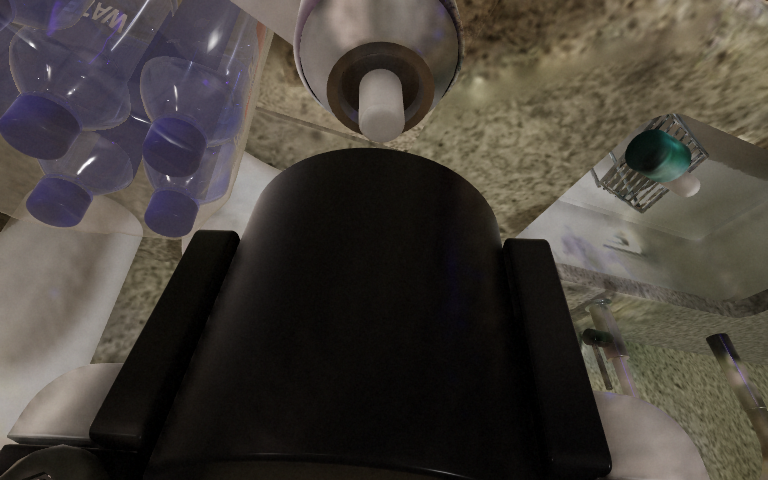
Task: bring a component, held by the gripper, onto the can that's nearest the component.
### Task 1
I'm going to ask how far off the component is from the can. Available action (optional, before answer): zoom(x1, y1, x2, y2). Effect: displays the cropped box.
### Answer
zoom(150, 50, 580, 480)
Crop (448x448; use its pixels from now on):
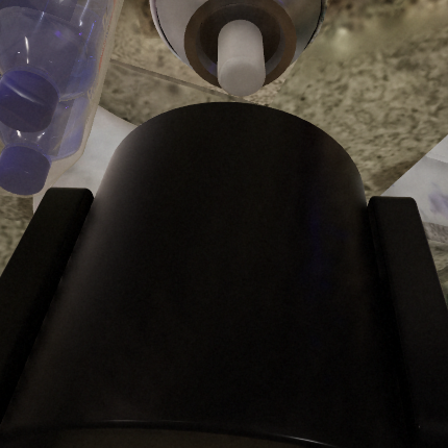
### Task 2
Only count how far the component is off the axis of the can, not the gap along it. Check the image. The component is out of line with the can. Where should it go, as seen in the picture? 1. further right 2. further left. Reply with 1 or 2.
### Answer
1
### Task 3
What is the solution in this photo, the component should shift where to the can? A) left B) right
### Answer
B
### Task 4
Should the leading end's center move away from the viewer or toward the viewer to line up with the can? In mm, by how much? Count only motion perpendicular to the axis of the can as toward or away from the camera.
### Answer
3.4 mm toward
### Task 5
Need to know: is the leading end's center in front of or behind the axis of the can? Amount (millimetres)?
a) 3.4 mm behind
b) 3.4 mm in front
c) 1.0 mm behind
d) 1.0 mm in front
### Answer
a
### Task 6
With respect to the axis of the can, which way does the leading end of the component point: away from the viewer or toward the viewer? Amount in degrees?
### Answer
7° away
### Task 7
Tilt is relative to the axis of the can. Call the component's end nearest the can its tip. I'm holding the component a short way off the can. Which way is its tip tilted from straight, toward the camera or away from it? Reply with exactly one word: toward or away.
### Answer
away
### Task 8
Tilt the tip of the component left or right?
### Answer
Left
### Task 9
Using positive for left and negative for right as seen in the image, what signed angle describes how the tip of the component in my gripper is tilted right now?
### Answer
-5°
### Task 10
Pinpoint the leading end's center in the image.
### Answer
(234, 208)
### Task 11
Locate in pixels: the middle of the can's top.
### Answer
(241, 80)
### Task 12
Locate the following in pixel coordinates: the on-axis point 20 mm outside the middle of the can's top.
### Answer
(243, 138)
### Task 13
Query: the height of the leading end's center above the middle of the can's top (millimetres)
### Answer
36.1
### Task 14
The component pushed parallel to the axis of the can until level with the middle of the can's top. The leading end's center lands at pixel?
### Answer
(232, 91)
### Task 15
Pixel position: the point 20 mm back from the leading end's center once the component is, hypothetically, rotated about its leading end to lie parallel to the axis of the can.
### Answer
(235, 301)
